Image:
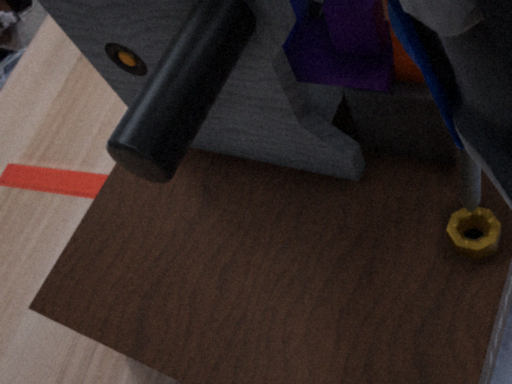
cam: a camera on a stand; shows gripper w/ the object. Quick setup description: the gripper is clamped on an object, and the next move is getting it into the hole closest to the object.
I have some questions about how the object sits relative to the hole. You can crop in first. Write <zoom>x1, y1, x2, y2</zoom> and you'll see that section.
<zoom>412, 160, 512, 260</zoom>
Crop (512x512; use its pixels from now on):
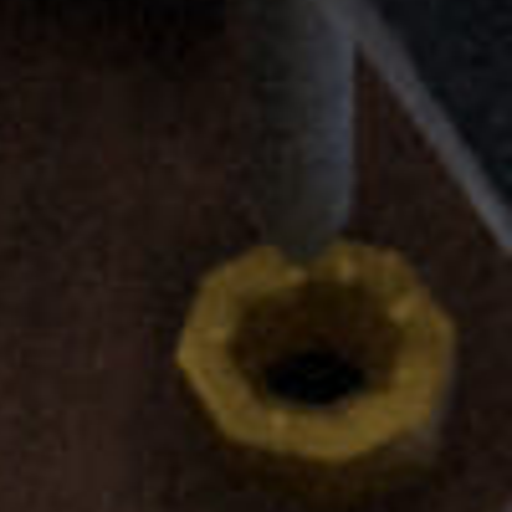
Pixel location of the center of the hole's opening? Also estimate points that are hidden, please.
(312, 343)
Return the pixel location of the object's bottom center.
(300, 257)
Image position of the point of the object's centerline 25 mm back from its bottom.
(296, 54)
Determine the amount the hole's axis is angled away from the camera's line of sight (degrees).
27 degrees
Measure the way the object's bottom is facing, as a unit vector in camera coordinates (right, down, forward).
[0.33, 0.50, 0.80]
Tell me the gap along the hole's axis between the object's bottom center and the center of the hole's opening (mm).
1.1 mm
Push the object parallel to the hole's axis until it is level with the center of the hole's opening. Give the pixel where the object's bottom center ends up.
(301, 265)
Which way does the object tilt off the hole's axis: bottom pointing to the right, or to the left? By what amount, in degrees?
Left, 1 degree
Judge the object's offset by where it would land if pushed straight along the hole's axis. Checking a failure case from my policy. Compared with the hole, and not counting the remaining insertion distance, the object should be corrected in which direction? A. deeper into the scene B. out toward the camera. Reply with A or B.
B
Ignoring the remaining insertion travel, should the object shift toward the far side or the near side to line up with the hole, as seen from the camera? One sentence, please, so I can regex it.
It should shift toward the near side.
